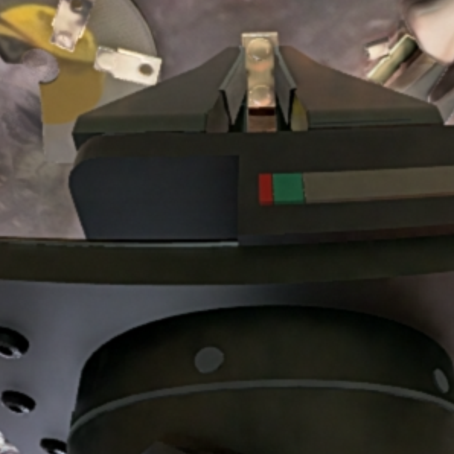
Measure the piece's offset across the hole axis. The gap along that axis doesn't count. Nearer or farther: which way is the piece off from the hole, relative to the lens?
Nearer
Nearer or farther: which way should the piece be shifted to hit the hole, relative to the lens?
Farther
